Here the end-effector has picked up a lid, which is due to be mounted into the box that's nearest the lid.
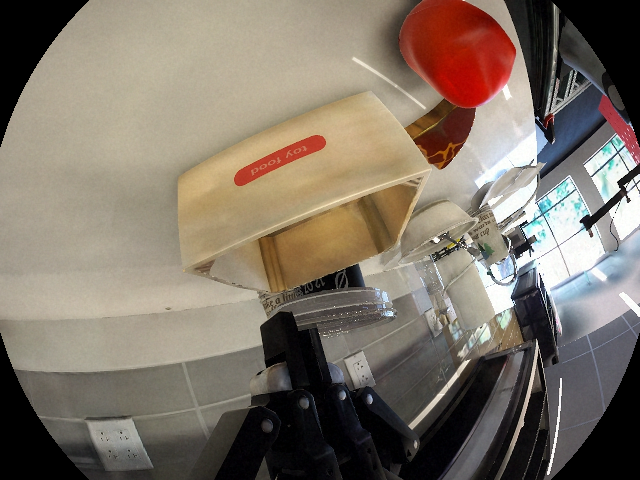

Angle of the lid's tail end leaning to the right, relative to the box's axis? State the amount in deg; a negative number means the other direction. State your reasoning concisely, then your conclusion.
Leading end at (329, 304)
10 mm back along its center line: (332, 319)
If it were straight, that would be at (335, 319)
The difference has a component of 2.7 px to the left
At about 1.6 px/mm, that's 2.7 / 1.6 = 1.7 mm
Its tail end leans asin(1.7 / 10) = 10° that way, so its leading end points to the right
=> -10

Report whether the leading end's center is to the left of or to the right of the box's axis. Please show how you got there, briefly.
Leading end at (329, 304), box at (323, 255)
Gap along the axis ≈ 34.2 mm
Pushed straight in, it lands at (312, 256)
Its miss has a component of 10.3 px to the left
Scale that way ≈ 1.46 px/mm
Offset = 10.3 / 1.46 = 7.1 mm
=> Left

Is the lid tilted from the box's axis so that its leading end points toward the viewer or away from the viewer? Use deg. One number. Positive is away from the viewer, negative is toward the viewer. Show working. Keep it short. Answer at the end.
If it were straight, the lid would be seen about 85° from end-on
It's seen about 78° from end-on
Its tail end leans 85 - 78 = 7° toward the viewer, so its leading end points away from the viewer
=> 7

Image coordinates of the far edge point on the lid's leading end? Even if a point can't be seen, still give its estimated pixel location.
(333, 313)

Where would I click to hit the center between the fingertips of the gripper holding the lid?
(285, 320)

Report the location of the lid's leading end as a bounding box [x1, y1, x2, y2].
[276, 286, 382, 316]

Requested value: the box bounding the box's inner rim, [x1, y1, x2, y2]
[191, 173, 422, 293]

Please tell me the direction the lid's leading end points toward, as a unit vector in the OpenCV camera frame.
[-0.15, -0.86, 0.48]

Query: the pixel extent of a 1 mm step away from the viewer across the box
0.4

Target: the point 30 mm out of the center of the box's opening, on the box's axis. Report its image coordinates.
(338, 295)
